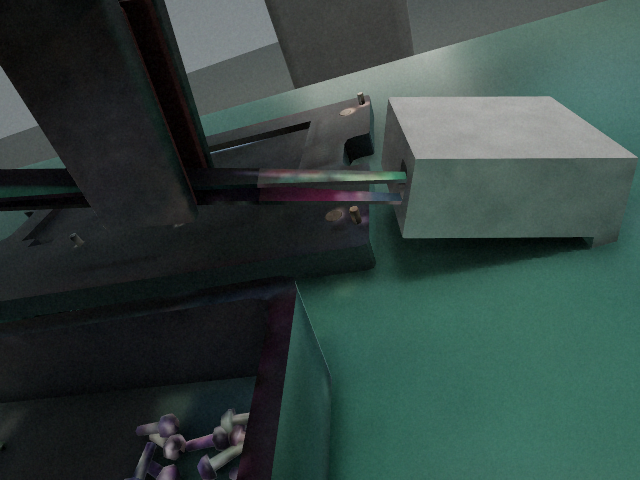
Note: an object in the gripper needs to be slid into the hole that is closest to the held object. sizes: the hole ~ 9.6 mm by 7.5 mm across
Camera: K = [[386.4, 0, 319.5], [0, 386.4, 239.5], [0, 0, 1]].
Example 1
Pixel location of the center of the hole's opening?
[402, 178]

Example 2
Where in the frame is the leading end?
[403, 188]

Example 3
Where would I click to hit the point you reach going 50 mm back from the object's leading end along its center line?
[209, 186]

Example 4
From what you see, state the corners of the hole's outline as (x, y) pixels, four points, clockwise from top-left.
[402, 156], [407, 169], [402, 201], [397, 186]

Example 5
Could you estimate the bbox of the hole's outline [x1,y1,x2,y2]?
[397, 156, 407, 201]

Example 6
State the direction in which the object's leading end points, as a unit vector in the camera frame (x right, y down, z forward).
[1.00, 0.00, 0.03]

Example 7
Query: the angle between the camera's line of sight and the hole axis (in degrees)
77°

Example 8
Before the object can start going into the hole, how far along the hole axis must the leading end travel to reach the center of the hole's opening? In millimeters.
1 mm

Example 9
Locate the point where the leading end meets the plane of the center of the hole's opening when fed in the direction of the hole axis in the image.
[407, 188]

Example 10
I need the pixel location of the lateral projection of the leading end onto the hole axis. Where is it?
[398, 178]

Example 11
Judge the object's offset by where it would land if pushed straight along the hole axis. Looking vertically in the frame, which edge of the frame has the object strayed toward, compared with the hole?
The bottom edge

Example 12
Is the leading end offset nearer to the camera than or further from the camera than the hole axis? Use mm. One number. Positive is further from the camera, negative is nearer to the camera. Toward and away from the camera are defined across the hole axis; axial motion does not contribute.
-6

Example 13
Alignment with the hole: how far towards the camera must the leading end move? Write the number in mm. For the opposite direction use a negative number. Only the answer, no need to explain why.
-6

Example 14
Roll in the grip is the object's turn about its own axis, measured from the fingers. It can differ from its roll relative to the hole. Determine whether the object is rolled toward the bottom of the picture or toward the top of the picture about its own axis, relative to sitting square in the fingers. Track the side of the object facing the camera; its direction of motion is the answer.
down

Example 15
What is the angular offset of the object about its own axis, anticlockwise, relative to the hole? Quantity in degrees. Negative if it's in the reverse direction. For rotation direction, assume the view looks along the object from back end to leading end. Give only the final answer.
-6

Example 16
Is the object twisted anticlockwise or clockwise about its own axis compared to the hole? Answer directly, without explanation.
clockwise

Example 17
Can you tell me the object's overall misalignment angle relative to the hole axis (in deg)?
1°
